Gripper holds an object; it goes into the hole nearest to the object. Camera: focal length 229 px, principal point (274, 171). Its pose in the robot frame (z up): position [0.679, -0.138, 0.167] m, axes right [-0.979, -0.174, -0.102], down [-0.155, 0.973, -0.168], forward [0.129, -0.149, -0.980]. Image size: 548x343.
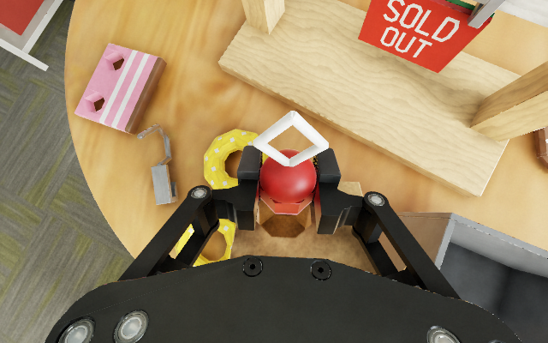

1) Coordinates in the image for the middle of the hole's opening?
(283, 212)
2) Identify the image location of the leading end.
(286, 190)
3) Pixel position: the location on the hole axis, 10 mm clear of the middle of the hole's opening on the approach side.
(285, 198)
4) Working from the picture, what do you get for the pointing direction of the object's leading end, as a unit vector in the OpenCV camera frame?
[0.02, 0.48, 0.88]
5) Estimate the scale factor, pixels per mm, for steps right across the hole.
2.3
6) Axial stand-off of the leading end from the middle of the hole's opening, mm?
5.2 mm
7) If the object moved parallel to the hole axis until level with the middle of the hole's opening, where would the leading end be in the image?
(286, 197)
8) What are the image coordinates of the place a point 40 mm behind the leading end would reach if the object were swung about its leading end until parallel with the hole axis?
(293, 109)
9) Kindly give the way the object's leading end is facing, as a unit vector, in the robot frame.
[0.02, 0.33, -0.94]
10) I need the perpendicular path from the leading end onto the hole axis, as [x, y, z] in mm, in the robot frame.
[-0.5, 6.8, 4.8]
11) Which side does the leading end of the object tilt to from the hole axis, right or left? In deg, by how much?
0 degrees
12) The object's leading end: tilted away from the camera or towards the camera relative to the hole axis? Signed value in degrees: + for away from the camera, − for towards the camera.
16
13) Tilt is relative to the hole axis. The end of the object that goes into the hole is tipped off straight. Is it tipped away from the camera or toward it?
away
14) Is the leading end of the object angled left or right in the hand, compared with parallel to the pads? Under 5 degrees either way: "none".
none
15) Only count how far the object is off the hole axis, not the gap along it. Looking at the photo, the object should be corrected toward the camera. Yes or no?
Yes
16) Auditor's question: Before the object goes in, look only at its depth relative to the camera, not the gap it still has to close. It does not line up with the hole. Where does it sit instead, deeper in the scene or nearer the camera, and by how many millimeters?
Deeper in the scene, 8.3 mm
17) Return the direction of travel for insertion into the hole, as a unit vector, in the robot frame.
[0.00, 0.58, -0.82]
